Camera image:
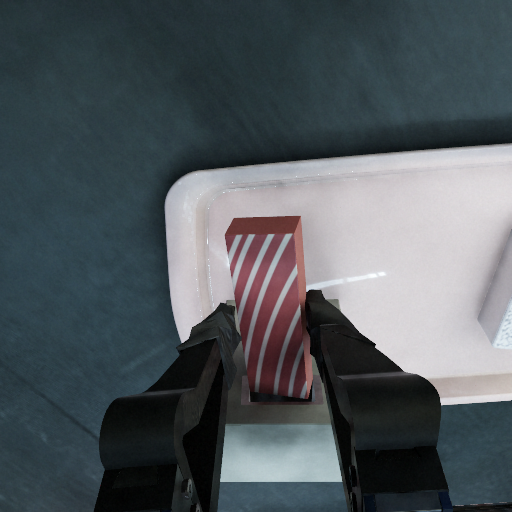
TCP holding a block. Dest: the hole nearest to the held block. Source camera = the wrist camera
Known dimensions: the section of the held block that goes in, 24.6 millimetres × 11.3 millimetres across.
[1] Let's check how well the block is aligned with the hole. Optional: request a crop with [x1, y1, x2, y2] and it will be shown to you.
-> [150, 180, 410, 440]
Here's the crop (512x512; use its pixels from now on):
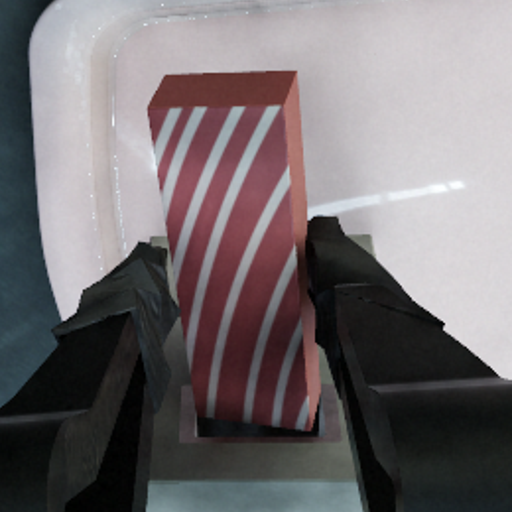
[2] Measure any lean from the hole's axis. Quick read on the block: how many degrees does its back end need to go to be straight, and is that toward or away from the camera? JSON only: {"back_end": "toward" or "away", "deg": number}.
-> {"back_end": "away", "deg": 2}
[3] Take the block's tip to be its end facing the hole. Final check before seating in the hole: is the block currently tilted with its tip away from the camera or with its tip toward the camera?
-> It is tilted with its tip 2° away from the camera.
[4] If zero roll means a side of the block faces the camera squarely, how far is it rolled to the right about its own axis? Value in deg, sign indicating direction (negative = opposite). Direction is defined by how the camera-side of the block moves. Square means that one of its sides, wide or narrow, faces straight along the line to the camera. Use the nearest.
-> -19
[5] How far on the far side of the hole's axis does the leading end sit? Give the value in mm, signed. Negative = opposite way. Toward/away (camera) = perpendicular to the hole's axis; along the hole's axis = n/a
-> 0.4
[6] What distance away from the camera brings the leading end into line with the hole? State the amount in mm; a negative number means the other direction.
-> -0.4
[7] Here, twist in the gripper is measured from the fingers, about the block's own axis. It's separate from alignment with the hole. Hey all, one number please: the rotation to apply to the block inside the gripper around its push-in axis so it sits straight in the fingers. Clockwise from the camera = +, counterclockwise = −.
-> -15°
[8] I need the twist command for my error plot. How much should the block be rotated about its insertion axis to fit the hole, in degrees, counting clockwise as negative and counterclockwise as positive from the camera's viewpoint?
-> 15°
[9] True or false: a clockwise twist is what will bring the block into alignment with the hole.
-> False
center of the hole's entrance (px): (259, 412)
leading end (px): (259, 404)
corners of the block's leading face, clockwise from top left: (210, 379), (321, 392), (311, 432), (196, 417)
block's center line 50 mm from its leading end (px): (233, 213)
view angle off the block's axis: 44 degrees
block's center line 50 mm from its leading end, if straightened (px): (261, 205)
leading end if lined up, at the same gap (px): (259, 406)
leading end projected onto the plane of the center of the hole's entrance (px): (259, 411)
